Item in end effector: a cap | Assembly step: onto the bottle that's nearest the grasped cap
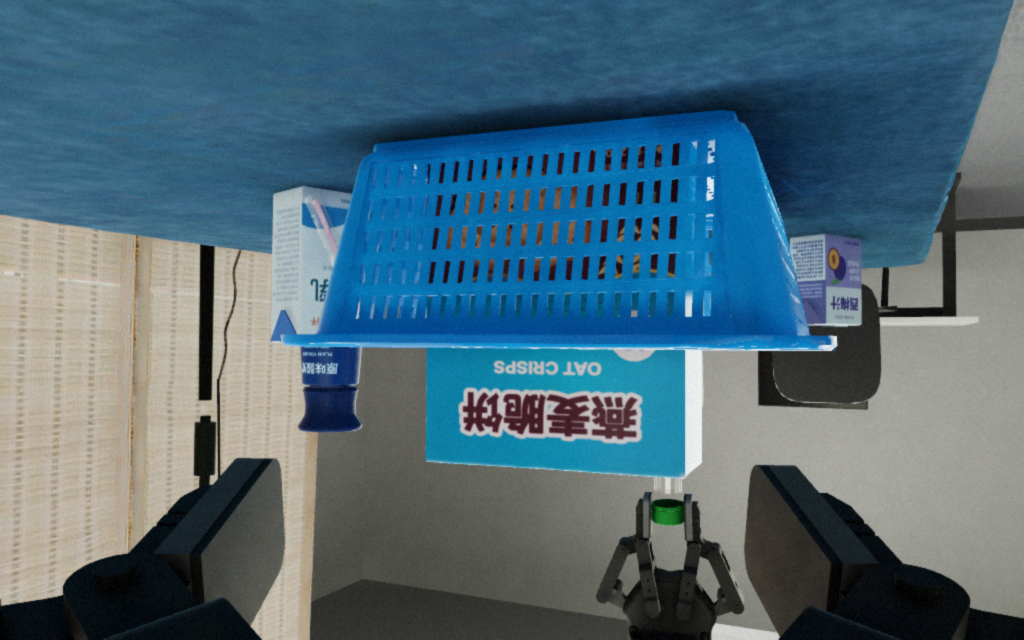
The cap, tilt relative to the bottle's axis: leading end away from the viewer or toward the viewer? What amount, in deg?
4° toward

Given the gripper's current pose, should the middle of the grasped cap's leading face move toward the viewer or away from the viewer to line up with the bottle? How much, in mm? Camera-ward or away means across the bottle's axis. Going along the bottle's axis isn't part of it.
Hard to tell from this view: probably between 13 mm toward and 8 mm away. I'd look again from closer, or from another side.

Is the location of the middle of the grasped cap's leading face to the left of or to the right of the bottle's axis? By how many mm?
0 mm

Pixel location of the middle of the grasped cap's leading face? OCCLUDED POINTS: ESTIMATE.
(667, 503)

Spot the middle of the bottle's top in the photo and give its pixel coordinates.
(667, 491)

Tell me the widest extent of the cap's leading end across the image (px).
34

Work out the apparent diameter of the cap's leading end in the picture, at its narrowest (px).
9

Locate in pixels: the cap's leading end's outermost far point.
(667, 498)

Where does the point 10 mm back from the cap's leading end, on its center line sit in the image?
(668, 514)

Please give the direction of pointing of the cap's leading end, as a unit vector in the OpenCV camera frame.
[-0.03, -1.00, -0.04]

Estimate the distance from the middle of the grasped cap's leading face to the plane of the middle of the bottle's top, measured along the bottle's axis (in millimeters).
11

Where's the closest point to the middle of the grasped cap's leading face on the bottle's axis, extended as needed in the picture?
(667, 503)

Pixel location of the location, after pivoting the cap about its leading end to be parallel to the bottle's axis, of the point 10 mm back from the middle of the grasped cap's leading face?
(667, 514)

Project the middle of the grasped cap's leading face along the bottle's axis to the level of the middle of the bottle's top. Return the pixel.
(667, 491)
